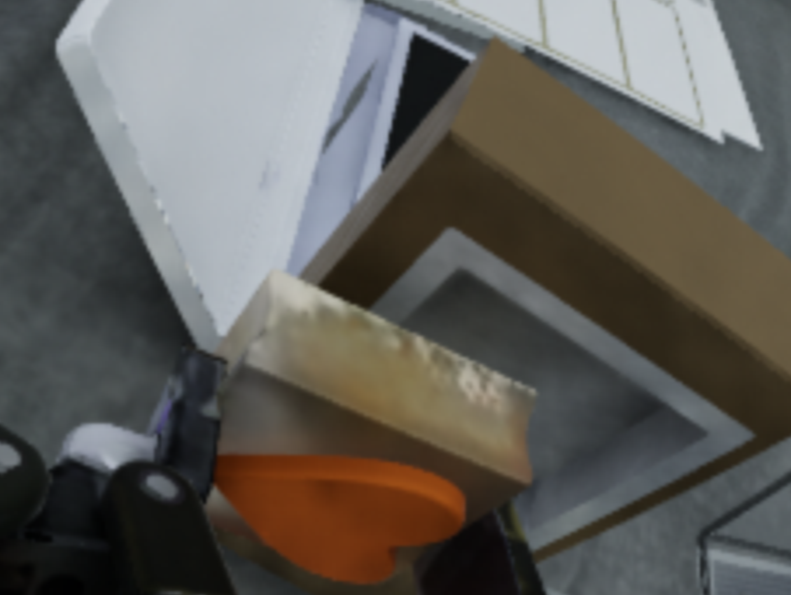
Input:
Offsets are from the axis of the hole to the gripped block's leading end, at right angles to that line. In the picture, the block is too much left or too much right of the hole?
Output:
Too much left
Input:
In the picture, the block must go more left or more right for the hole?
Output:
More right
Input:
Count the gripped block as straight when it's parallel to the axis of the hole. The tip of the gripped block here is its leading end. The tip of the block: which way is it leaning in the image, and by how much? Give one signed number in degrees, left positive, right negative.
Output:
10.0°
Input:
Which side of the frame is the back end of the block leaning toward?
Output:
Right
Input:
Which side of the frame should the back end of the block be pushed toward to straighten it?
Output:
Left
